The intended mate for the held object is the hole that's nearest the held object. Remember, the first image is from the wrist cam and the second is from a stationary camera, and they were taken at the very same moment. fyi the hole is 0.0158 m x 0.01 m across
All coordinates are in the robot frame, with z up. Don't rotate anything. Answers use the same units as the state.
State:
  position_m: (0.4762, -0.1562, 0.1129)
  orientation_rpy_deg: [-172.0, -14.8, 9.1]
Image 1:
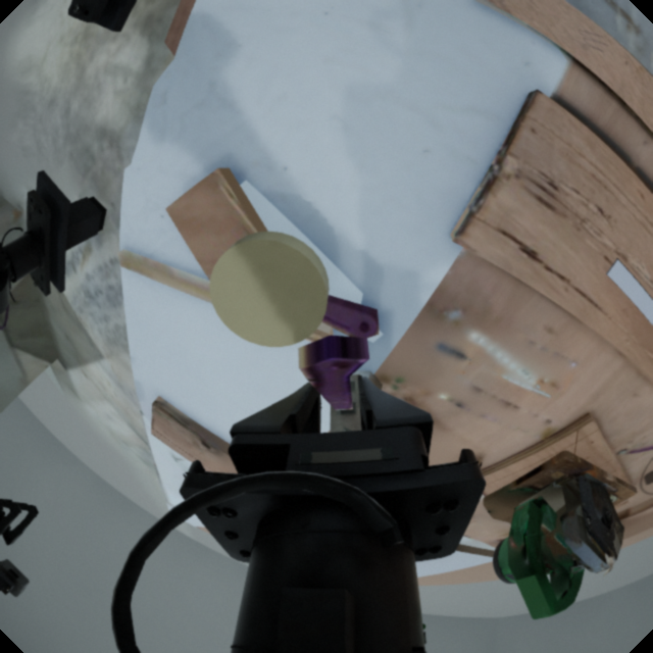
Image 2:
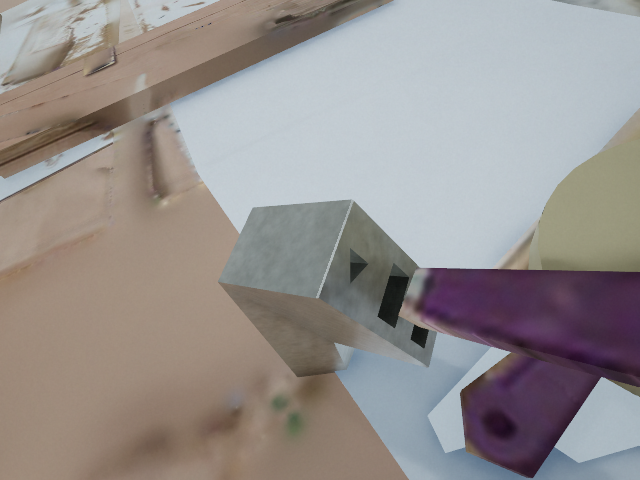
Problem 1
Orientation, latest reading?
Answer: [-172.0, -14.8, 9.1]
